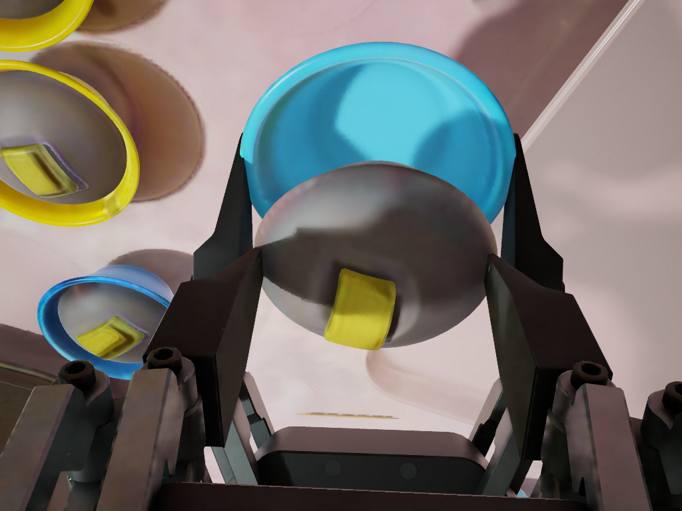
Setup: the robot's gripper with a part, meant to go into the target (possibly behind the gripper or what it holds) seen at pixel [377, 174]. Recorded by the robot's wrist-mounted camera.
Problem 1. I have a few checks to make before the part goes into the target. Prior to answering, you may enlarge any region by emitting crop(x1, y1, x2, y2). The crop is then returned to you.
crop(190, 0, 580, 390)
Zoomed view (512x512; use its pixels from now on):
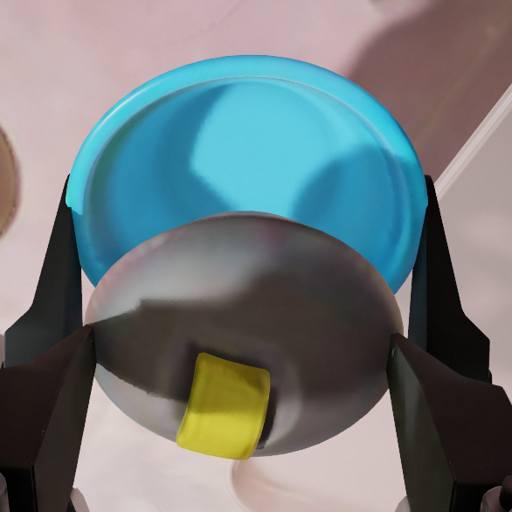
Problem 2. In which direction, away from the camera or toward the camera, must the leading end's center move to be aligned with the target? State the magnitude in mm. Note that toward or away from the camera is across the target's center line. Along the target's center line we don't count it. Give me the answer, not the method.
Toward, 8.9 mm
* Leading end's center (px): (245, 288)
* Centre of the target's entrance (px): (246, 229)
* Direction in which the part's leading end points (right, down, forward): [0.06, -0.69, 0.72]
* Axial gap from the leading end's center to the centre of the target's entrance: 9.0 mm
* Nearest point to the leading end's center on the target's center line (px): (245, 255)
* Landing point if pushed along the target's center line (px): (245, 262)
